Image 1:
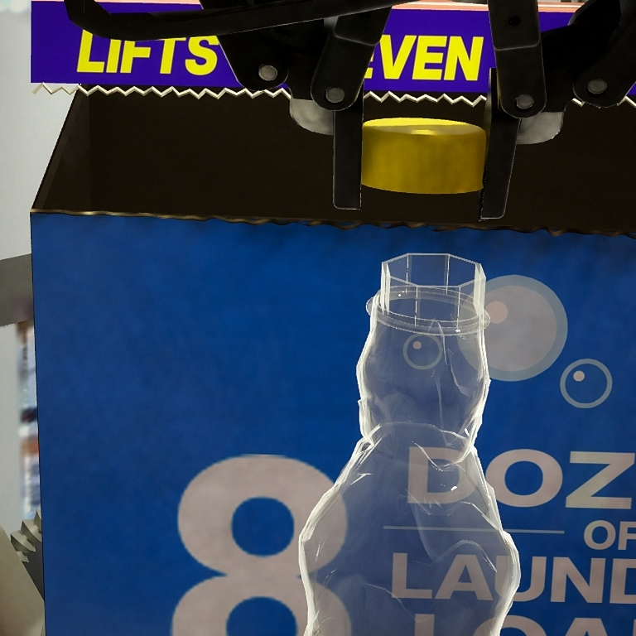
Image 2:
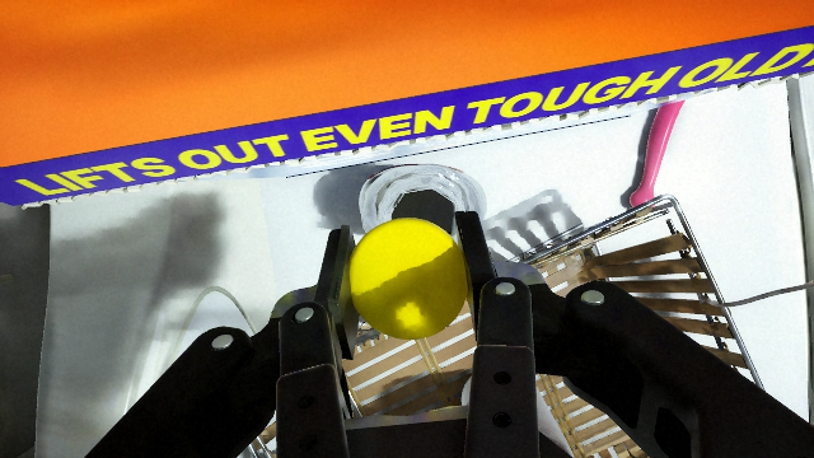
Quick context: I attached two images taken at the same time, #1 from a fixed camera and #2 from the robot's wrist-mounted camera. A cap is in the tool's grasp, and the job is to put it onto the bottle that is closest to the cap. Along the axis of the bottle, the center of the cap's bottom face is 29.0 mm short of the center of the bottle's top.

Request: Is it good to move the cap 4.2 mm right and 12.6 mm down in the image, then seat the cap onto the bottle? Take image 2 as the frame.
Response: No. That move goes the wrong way. Tilt the cap's back end 6° down in the image, pivoting on its leading end. Move the cap 4.2 mm right and 12.6 mm up in the image. Then push it straight on.
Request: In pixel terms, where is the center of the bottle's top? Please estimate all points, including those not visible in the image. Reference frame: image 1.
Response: [433, 269]
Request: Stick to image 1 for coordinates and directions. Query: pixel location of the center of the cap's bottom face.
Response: [420, 183]
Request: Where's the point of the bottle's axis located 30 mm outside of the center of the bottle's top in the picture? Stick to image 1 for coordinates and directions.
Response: [439, 168]
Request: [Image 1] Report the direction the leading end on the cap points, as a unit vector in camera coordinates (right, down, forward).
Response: [-0.03, 0.97, 0.25]
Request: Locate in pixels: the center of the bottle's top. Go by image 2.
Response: [424, 225]
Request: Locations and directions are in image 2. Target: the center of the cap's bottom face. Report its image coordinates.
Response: [409, 274]
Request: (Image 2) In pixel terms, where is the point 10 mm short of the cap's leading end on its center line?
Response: [408, 276]
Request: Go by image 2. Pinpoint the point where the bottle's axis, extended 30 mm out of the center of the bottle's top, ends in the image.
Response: [423, 234]
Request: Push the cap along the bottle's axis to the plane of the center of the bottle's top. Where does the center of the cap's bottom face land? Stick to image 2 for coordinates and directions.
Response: [412, 258]
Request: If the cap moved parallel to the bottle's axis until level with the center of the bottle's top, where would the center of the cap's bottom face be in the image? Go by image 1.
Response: [414, 283]
